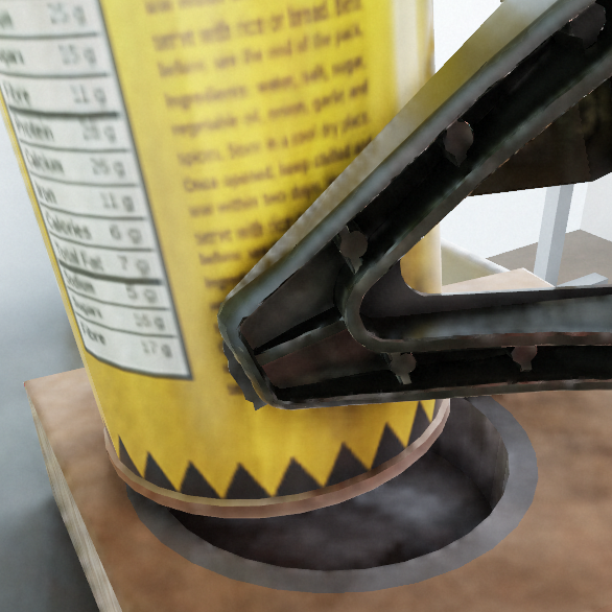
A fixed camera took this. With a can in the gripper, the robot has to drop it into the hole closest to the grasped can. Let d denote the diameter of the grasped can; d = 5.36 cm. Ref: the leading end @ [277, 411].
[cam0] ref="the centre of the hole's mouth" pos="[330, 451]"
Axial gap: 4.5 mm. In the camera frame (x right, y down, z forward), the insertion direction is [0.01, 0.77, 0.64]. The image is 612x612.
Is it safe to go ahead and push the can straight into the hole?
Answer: Not yet. Swing the can's upper end 6° right, pivoting on its leading end. Move the can 8.1 mm right and 4.8 mm towards the camera. Then guide it straight in.

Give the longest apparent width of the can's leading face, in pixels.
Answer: 345 px

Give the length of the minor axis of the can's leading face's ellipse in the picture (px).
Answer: 183 px

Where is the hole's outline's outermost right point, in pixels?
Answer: [506, 447]

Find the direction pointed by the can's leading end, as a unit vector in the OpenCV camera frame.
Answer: [0.12, 0.76, 0.63]

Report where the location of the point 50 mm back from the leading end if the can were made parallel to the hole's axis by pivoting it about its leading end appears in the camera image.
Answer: [261, 54]

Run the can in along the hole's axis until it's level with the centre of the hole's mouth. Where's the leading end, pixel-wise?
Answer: [278, 435]
